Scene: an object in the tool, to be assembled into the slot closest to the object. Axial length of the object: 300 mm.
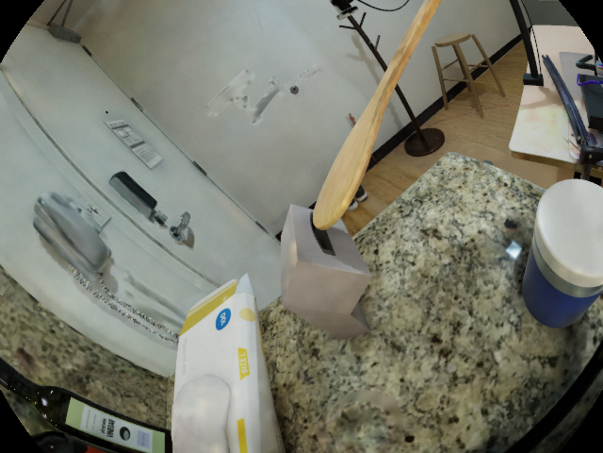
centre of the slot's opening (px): [319, 229]
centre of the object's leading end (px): [315, 224]
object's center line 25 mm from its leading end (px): [330, 196]
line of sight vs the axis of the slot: 67.5°
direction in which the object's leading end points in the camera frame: [-0.44, 0.82, 0.37]
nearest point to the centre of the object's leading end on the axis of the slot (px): [322, 221]
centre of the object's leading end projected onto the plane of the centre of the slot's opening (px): [312, 233]
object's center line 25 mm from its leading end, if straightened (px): [325, 195]

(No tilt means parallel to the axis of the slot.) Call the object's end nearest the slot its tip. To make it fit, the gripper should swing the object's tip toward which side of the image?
Right

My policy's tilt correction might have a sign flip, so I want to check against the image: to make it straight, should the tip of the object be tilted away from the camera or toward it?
The tip should be tilted away from the camera.

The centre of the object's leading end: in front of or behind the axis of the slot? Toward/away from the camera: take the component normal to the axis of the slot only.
in front

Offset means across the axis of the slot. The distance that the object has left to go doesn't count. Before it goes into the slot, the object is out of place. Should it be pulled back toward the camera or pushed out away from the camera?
Pushed out
